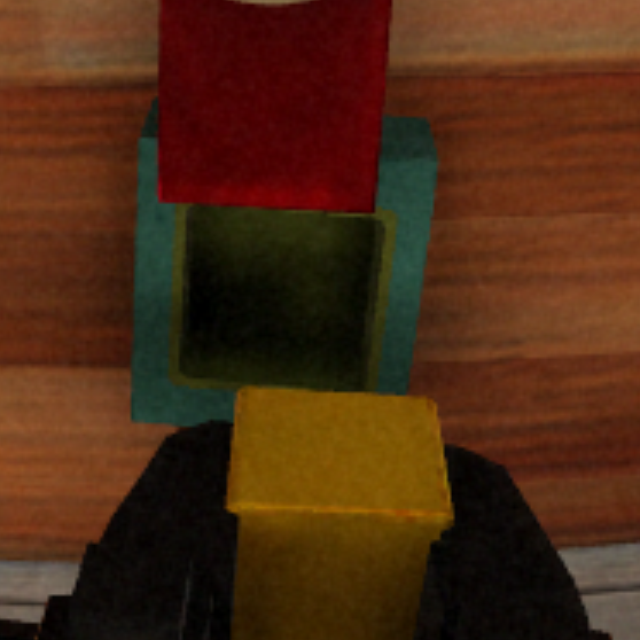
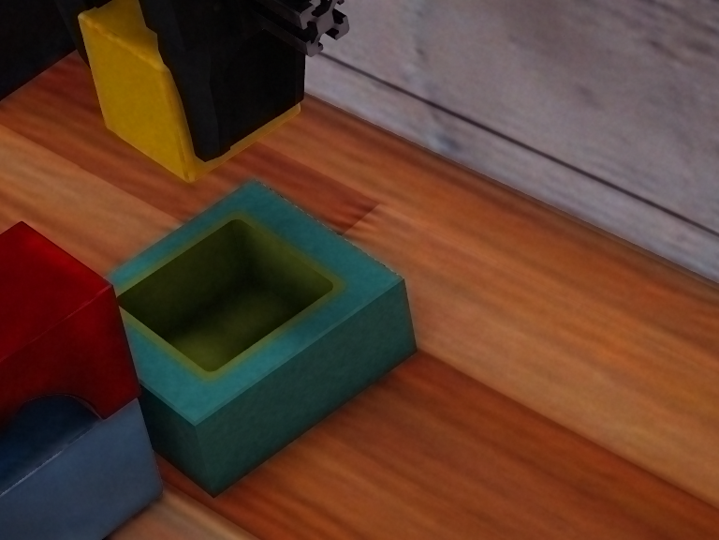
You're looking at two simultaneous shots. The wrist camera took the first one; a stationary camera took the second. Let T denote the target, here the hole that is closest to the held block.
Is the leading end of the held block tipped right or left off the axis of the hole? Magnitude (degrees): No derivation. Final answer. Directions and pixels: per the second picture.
0°

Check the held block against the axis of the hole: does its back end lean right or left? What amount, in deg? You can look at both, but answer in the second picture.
0°

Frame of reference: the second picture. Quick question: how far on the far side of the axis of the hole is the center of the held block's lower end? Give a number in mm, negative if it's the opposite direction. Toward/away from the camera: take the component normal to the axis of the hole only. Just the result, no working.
13.0

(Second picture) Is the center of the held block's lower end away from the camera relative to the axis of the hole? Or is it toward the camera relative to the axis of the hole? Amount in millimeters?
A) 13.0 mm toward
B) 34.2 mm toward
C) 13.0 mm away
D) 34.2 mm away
C

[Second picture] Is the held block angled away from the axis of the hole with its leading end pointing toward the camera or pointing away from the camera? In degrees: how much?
1° toward

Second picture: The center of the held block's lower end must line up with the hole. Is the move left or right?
left

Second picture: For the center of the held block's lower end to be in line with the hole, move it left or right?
left

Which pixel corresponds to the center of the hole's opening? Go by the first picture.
(279, 301)

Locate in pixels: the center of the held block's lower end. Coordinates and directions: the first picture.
(328, 470)

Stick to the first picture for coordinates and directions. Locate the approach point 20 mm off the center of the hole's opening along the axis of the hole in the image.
(275, 360)

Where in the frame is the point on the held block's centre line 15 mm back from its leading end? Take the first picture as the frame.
(330, 532)

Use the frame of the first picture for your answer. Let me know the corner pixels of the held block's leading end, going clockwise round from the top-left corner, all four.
(237, 382), (436, 394), (412, 549), (228, 539)

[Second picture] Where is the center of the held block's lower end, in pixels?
(203, 121)

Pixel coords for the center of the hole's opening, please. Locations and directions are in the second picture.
(223, 293)

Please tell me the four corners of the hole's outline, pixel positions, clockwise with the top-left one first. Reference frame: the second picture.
(111, 300), (236, 216), (337, 286), (210, 374)

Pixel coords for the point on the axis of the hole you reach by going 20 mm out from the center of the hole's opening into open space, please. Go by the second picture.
(206, 220)

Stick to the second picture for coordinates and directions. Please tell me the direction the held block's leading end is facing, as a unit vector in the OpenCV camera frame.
[0.14, 0.74, 0.66]

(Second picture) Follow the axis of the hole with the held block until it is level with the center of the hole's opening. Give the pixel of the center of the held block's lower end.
(233, 248)

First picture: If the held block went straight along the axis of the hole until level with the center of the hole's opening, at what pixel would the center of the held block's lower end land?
(327, 355)
